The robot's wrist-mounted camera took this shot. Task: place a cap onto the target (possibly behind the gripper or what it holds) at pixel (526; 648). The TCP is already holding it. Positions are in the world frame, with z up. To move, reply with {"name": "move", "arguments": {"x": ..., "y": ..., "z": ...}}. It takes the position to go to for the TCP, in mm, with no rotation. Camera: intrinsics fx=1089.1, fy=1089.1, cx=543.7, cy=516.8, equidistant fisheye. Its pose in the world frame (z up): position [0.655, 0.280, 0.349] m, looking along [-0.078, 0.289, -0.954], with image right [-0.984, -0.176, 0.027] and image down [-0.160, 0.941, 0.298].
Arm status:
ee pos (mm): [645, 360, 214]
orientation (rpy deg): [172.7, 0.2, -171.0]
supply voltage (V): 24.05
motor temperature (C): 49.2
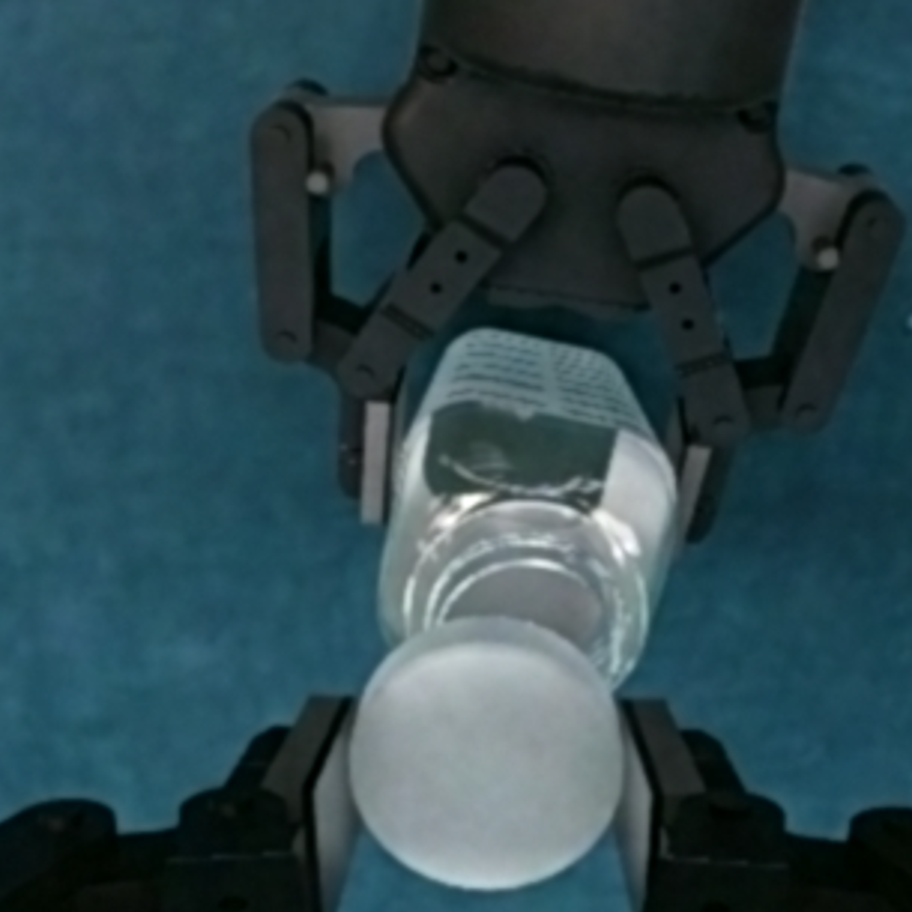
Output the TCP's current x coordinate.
645
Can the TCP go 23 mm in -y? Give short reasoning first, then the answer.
Now at [645, 360, 214]
Move by [0, -23, 0]
x: 645 + 0 = 645
y: 360 - 23 = 337
z: 214 + 0 = 214
Final answer: {"name": "move", "arguments": {"x": 645, "y": 337, "z": 214}}
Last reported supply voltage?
24.05 V
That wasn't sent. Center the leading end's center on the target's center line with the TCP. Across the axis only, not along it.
{"name": "move", "arguments": {"x": 639, "y": 356, "z": 214}}
